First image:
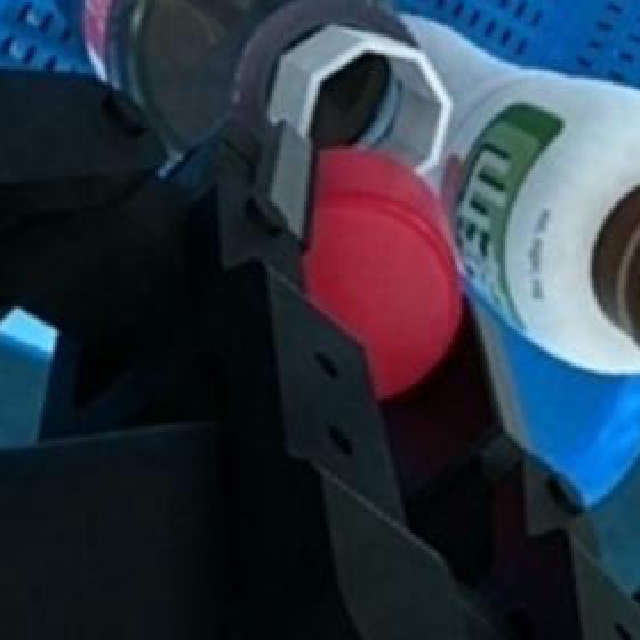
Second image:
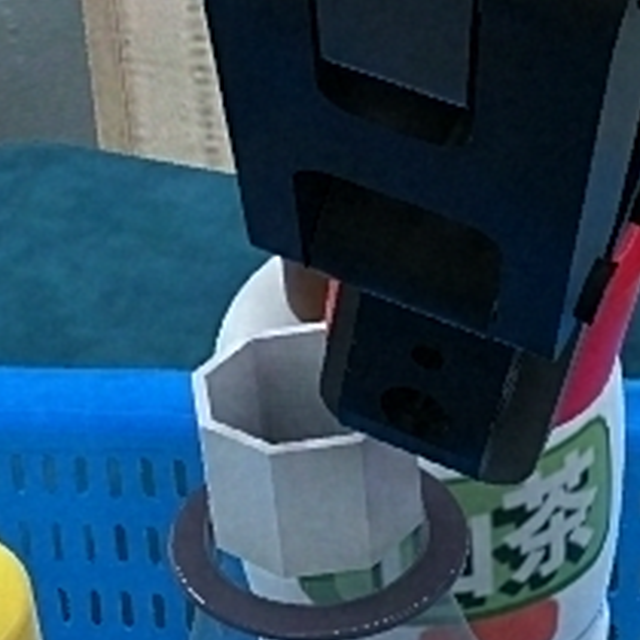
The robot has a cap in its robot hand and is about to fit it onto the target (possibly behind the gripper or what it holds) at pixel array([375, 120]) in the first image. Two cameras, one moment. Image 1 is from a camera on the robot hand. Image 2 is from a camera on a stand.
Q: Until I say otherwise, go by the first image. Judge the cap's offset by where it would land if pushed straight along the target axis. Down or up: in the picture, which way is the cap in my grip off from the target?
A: down
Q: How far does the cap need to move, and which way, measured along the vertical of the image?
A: 17.0 mm toward the top
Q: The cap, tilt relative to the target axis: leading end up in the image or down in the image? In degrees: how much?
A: 4° up
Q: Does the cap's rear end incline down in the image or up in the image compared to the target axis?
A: Down
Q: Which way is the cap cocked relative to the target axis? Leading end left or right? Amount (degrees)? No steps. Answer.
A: 17° right
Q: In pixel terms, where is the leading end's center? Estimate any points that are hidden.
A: (346, 245)
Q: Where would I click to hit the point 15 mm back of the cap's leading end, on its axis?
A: (348, 288)
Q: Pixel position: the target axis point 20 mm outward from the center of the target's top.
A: (424, 150)
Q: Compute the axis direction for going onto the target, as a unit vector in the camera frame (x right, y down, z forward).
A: [-0.34, -0.15, 0.93]
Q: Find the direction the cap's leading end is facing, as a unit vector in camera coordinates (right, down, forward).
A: [-0.05, -0.23, 0.97]
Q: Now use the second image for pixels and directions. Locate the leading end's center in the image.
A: (468, 329)
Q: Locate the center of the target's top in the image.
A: (299, 384)
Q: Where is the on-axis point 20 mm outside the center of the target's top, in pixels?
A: (283, 232)
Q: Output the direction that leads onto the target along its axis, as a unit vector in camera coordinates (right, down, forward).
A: [0.20, 0.83, 0.52]
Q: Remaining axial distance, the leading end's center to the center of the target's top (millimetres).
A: 5.8 mm
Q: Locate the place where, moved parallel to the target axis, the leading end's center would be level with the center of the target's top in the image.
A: (471, 373)
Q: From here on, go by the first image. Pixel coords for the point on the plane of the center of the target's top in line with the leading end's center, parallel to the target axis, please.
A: (335, 234)
